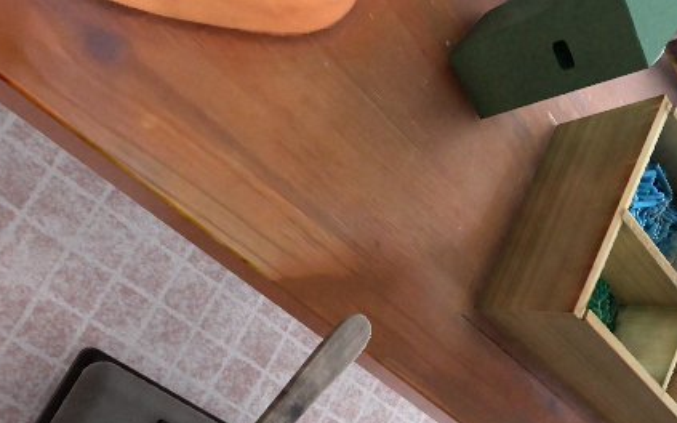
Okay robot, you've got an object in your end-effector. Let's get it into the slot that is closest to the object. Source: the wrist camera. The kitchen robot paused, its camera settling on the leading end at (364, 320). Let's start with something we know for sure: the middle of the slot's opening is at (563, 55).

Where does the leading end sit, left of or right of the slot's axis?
right
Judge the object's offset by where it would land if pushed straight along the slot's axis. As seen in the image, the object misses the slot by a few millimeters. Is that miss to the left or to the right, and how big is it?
To the right, 4 mm
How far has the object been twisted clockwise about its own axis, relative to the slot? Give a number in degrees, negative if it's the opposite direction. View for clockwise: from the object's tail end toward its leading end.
-6
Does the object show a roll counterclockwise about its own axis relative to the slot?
yes
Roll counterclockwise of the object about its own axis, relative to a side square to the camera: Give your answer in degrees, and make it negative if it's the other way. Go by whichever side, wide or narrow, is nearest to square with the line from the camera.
-28
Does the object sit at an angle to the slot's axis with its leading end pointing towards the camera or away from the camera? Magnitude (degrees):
14 degrees away
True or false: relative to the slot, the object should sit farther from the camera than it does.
True
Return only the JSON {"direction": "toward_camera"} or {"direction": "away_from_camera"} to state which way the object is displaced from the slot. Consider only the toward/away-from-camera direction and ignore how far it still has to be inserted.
{"direction": "toward_camera"}
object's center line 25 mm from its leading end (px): (327, 362)
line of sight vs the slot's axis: 36 degrees
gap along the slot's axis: 174 mm
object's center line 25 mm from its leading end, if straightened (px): (325, 370)
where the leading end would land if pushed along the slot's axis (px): (580, 48)
